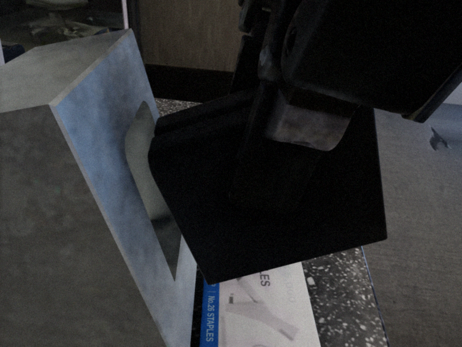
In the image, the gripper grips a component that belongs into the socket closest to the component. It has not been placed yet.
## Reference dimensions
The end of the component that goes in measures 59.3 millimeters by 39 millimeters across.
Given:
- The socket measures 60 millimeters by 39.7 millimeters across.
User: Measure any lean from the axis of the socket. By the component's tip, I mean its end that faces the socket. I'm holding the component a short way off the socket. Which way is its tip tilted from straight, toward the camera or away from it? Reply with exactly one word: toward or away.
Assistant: away
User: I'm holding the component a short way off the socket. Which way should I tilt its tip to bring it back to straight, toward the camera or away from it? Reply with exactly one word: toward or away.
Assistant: toward
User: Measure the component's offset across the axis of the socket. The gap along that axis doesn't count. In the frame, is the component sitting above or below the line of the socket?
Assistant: Below
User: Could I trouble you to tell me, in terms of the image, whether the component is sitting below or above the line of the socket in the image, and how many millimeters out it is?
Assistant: Below, 5.4 mm
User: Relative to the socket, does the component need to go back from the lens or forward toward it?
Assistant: Forward toward the lens, 5.0 mm.
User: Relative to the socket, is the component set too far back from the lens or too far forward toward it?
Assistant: Too far back from the lens, 5.0 mm.
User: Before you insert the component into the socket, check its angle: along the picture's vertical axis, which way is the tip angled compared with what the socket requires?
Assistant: Down
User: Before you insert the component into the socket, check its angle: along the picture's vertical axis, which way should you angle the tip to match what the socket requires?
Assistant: Up
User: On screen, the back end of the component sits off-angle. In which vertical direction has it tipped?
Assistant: Up
